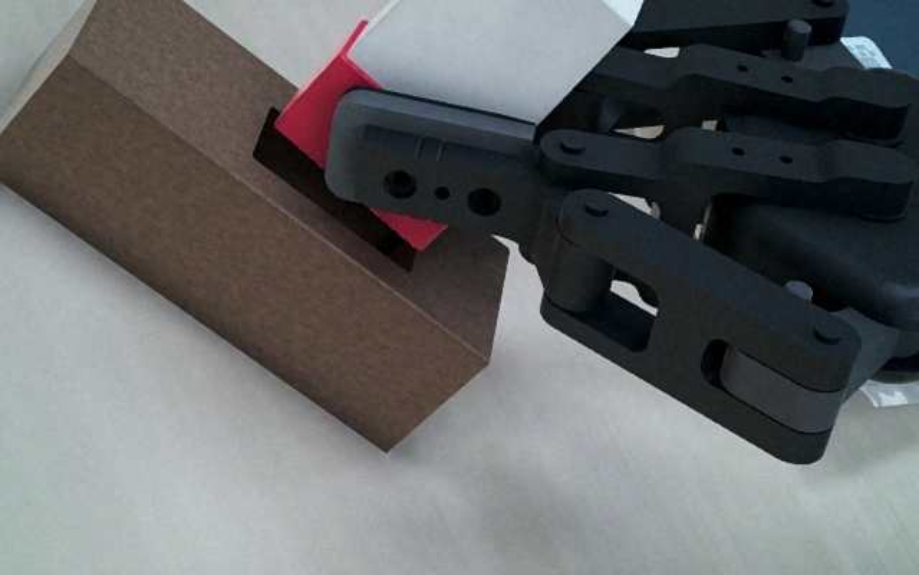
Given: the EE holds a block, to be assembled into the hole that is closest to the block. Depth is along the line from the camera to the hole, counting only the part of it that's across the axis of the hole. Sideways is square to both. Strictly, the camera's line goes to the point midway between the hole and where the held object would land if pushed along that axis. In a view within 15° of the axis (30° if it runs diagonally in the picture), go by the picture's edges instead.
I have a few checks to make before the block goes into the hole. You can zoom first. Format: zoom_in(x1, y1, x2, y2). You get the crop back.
zoom_in(150, 0, 580, 430)
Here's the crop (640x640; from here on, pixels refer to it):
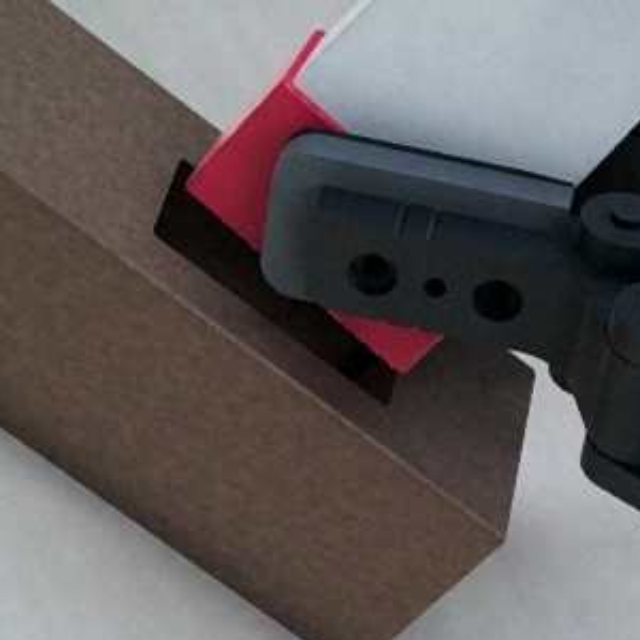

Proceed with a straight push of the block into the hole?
No. Turn the block 8° counterclockwise, as seen from its back end. Then guide it straight in.

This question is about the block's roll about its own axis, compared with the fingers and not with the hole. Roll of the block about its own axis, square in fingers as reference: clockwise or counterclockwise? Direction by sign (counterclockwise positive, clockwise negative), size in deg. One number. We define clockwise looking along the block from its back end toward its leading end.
-8
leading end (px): (311, 252)
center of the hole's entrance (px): (284, 282)
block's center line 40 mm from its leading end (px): (500, 59)
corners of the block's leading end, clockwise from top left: (223, 130), (434, 313), (402, 376), (182, 187)
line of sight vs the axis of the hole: 58°
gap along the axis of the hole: 6.3 mm
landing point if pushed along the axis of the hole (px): (283, 280)
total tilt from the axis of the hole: 1°
